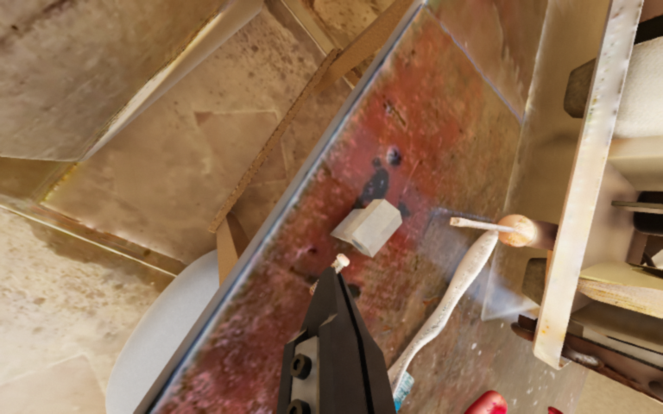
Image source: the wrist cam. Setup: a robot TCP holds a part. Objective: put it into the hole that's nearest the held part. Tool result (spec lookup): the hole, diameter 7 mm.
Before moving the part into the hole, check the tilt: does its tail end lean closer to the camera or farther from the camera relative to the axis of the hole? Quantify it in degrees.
16° farther

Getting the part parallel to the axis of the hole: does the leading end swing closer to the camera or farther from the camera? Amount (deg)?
16° farther

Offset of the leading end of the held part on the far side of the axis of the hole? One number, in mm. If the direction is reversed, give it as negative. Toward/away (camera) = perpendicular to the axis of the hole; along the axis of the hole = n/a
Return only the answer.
+2.5

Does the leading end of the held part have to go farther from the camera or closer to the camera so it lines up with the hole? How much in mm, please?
2.5 mm closer
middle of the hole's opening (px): (357, 244)
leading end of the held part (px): (345, 256)
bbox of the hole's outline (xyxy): [351, 239, 363, 250]
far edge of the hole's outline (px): (356, 245)
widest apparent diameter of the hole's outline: 15 px
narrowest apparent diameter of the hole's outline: 3 px

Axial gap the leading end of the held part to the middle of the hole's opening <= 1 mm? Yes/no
no
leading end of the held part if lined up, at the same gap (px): (346, 256)
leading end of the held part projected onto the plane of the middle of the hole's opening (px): (356, 245)
